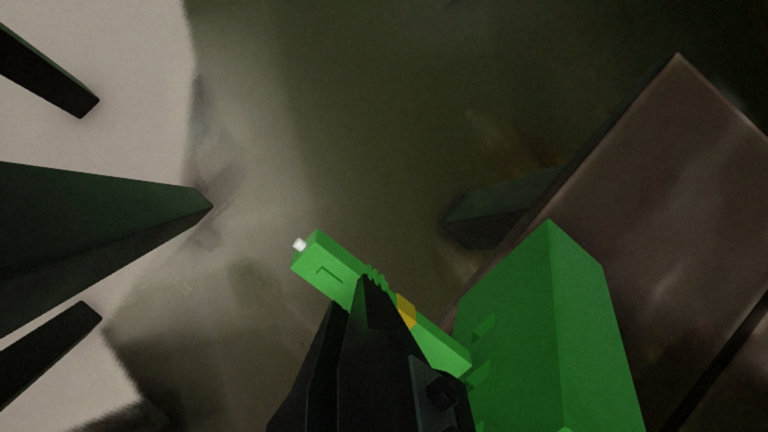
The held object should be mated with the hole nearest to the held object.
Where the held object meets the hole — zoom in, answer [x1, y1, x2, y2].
[400, 310, 520, 430]
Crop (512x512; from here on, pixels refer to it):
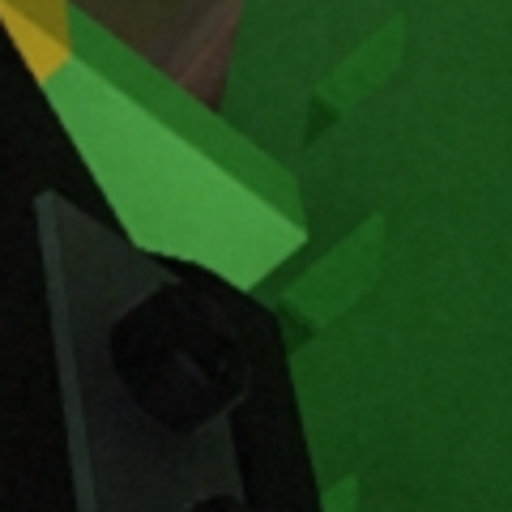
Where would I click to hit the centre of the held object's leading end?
[261, 244]
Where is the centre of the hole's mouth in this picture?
[326, 288]
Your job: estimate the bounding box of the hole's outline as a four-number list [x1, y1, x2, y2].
[265, 203, 386, 376]
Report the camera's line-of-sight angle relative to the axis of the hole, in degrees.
70.4 degrees
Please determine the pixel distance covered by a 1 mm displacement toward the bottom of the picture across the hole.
17.7
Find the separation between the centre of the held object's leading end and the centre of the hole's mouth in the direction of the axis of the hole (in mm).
3.9 mm
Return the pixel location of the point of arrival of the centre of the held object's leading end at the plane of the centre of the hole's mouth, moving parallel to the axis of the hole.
[311, 287]
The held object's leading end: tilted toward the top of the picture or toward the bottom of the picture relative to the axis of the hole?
Up
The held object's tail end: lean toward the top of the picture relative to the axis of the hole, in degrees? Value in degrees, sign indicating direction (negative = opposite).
-3.2
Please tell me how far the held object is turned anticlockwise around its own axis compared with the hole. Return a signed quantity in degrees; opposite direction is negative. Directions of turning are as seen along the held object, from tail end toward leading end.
5.1
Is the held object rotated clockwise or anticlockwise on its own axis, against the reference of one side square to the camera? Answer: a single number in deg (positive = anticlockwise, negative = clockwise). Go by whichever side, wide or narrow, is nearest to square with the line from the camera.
-25.5
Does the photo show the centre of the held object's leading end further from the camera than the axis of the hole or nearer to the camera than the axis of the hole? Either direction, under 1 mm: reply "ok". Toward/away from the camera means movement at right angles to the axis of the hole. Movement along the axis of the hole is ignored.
Further
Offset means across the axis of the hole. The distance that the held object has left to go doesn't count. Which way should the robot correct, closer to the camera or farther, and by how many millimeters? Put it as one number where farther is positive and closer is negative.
-2.1 mm
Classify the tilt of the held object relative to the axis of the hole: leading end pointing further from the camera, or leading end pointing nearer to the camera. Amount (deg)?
Further, 13.3 degrees
